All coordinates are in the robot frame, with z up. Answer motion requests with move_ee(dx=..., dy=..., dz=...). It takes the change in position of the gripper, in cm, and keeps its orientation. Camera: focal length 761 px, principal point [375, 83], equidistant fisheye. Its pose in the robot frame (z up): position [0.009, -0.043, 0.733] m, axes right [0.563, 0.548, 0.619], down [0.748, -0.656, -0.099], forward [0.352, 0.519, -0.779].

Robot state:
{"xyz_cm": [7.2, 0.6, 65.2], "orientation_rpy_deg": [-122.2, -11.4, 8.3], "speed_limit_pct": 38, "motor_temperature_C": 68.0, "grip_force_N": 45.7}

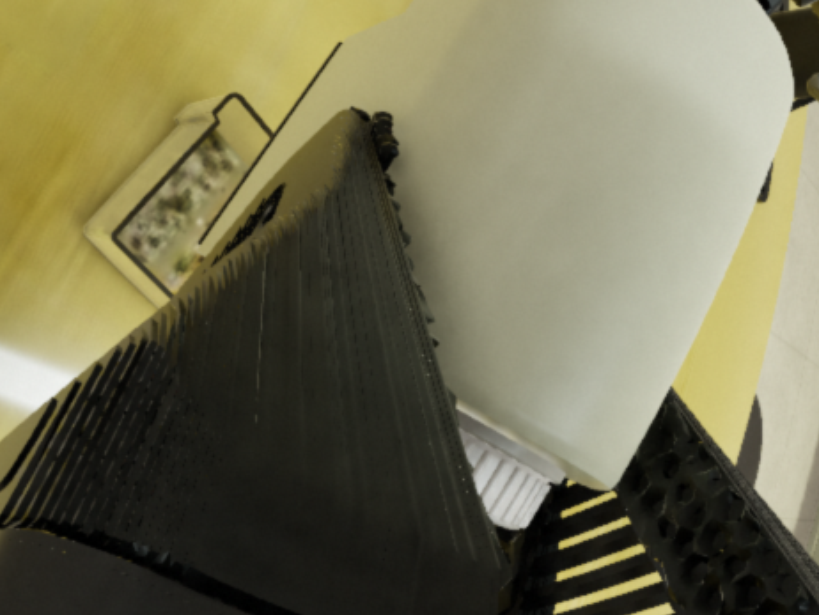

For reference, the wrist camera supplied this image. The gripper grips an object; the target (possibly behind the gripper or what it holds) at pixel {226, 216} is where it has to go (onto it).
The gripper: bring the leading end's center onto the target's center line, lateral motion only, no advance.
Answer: move_ee(dx=0.9, dy=0.3, dz=0.0)
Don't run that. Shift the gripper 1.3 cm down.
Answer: move_ee(dx=0.0, dy=0.0, dz=-1.3)
